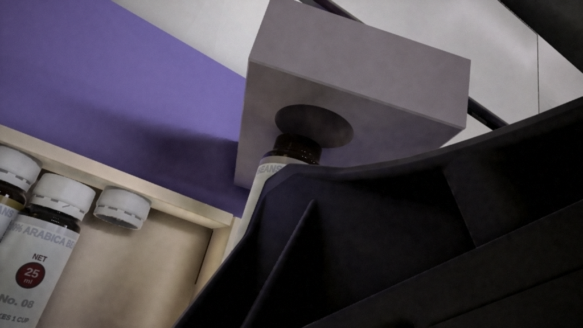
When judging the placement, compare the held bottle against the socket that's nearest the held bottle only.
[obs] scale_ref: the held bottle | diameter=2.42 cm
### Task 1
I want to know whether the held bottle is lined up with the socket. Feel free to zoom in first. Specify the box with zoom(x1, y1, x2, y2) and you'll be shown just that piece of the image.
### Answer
zoom(240, 60, 400, 220)
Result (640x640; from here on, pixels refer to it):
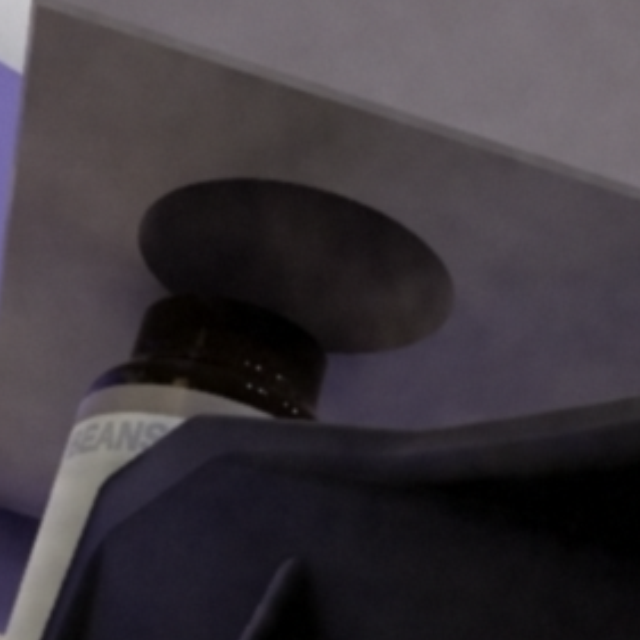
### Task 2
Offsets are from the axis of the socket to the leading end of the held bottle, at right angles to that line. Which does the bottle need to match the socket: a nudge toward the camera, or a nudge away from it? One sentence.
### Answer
It needs a nudge toward the camera.
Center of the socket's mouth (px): (293, 273)
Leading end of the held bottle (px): (234, 345)
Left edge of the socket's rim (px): (137, 232)
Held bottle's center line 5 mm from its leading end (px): (221, 391)
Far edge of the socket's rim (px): (273, 343)
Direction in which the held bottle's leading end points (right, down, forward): [0.26, -0.88, 0.39]
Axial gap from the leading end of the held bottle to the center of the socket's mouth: 2.9 mm
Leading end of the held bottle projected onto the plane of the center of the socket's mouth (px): (241, 318)
